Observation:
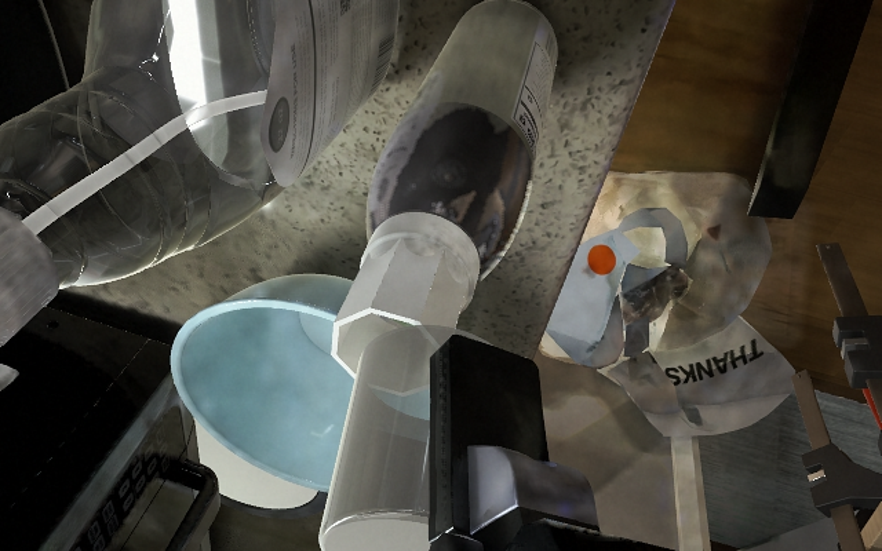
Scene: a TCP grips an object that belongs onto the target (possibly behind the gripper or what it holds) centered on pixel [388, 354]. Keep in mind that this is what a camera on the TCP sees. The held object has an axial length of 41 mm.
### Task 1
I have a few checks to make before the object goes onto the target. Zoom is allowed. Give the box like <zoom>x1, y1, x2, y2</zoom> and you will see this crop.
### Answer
<zoom>250, 141, 660, 551</zoom>
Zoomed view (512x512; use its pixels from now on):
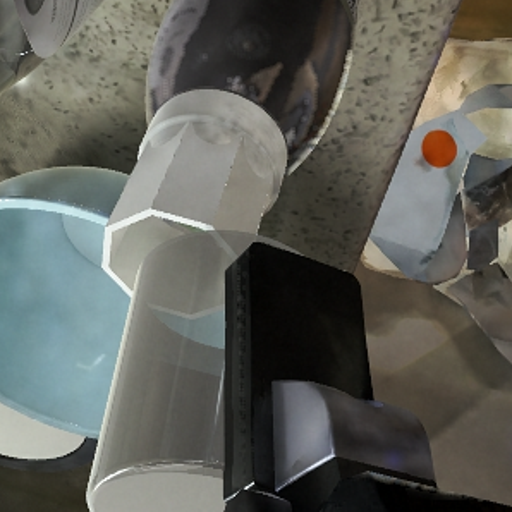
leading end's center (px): (233, 297)
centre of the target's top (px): (172, 267)
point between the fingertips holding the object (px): (228, 321)
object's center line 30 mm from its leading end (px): (209, 452)
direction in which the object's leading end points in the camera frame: [0.11, -0.68, 0.72]
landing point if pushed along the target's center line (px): (241, 268)
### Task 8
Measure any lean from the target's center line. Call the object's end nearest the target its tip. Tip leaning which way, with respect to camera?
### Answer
Toward the camera.
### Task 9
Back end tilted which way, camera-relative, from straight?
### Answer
Away from the camera.
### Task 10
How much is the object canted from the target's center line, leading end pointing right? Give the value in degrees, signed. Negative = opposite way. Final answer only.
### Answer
-6.2
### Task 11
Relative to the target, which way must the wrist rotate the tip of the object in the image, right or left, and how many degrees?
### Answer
Right, 6.2 degrees
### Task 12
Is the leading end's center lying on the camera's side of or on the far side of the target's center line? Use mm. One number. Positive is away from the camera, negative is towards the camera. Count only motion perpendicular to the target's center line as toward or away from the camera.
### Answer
-6.1
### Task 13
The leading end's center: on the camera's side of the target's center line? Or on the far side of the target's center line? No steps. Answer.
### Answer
camera's side
